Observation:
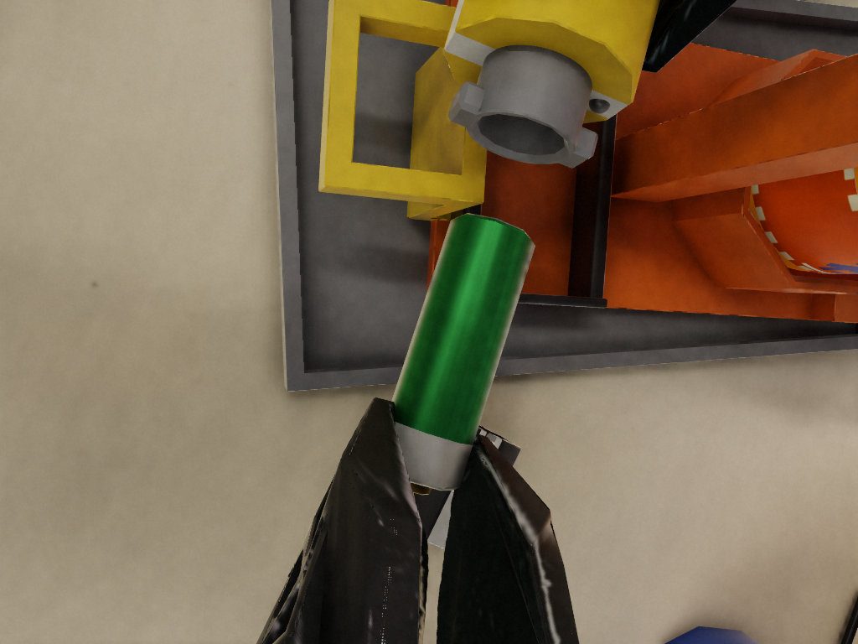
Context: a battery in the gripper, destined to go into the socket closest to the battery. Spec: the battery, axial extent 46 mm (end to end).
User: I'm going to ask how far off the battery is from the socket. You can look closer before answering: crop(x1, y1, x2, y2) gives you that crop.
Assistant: crop(270, 60, 770, 560)
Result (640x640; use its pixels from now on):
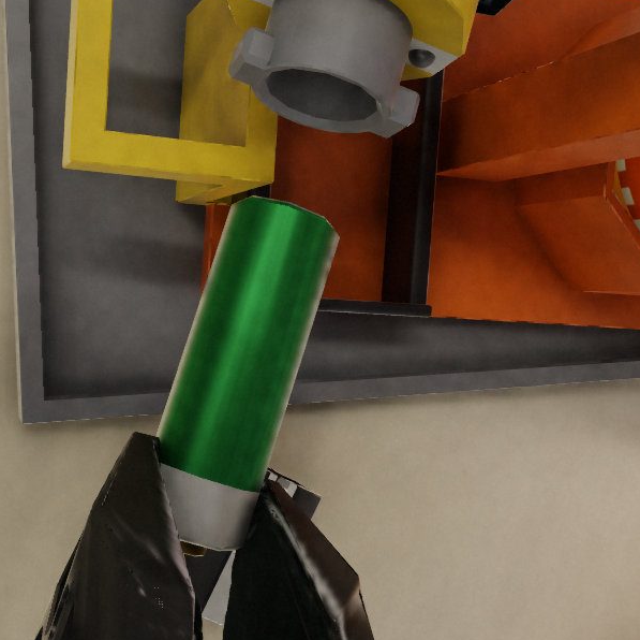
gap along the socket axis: 17 mm
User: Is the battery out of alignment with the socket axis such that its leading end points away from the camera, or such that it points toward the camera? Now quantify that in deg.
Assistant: toward, 1°
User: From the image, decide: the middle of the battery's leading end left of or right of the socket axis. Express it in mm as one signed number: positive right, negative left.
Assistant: 0
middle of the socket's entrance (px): (318, 101)
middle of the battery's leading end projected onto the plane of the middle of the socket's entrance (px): (321, 96)
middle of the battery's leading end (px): (287, 215)
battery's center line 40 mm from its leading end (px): (194, 503)
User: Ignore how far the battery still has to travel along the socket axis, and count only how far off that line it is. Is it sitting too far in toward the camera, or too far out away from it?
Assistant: Too far in toward the camera
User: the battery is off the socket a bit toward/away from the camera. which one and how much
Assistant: toward, 2 mm
